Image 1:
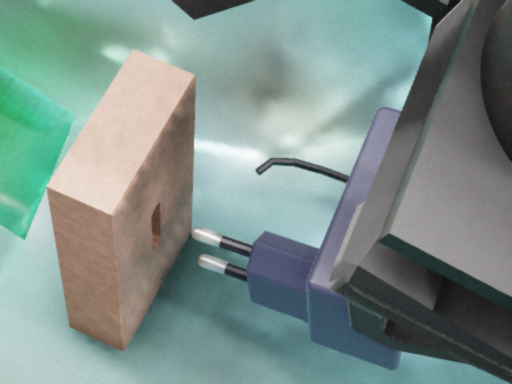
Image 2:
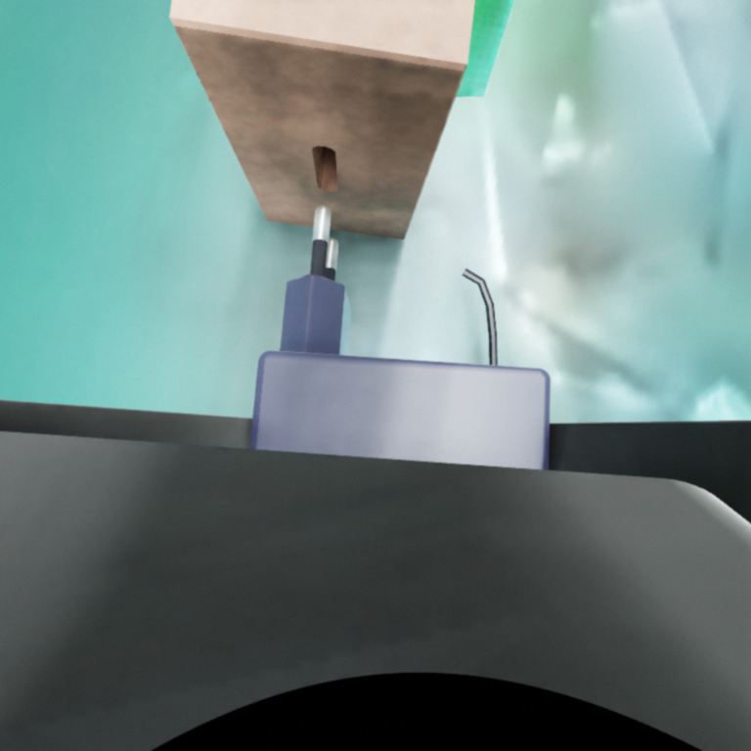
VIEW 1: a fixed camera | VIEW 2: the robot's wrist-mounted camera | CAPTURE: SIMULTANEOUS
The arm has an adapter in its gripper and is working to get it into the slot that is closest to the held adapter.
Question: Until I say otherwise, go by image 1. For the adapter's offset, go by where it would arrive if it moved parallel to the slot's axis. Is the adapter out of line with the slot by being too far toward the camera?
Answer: No
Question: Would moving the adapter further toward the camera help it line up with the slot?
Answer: Yes
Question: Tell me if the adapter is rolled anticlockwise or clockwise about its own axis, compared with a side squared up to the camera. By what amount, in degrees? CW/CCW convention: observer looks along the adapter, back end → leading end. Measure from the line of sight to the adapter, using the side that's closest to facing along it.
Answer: clockwise, 21 degrees
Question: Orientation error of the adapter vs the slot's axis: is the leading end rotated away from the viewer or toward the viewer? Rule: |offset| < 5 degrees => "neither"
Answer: neither
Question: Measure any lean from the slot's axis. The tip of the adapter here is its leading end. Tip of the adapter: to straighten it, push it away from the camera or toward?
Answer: Toward
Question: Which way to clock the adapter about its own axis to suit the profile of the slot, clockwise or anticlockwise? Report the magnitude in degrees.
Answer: clockwise, 5 degrees
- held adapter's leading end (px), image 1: (195, 245)
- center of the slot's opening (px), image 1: (156, 227)
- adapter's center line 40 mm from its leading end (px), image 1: (326, 290)
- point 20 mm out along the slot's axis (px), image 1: (219, 255)
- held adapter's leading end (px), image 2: (328, 223)
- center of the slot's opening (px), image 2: (325, 171)
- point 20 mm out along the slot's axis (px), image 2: (315, 250)
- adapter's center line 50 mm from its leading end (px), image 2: (311, 418)
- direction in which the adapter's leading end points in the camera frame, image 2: [0.07, -0.99, 0.12]
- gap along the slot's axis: 11.5 mm
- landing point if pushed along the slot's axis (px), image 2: (333, 179)
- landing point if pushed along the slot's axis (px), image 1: (159, 229)
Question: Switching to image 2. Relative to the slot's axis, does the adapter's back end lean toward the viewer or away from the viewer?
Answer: toward
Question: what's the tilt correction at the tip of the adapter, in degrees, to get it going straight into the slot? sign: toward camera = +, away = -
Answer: +5°
